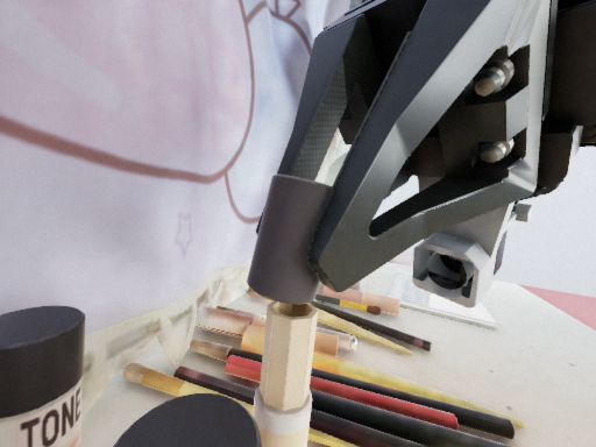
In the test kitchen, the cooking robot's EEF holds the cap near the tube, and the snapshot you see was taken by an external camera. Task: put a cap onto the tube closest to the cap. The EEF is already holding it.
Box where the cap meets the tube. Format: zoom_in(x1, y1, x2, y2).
zoom_in(120, 150, 370, 400)
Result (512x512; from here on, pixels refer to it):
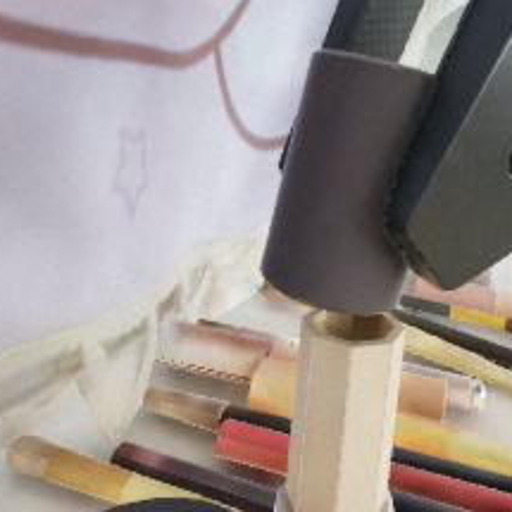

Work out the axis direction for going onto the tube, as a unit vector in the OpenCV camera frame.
[-0.11, 0.99, 0.10]

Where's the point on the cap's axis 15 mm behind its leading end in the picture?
(357, 174)

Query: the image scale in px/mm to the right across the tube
7.3

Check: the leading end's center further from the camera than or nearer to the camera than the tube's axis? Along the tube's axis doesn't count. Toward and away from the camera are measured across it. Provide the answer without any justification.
nearer

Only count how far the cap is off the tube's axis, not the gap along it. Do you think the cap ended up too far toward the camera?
Yes

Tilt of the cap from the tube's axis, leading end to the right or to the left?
left

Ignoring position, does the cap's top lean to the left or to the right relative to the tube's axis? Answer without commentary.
right

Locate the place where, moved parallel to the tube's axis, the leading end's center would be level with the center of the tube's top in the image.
(324, 330)

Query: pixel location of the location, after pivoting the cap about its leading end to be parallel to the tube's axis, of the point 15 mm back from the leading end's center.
(341, 172)

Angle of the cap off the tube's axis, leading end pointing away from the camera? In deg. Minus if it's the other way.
-1.8

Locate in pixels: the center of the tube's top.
(354, 322)

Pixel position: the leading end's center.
(329, 286)
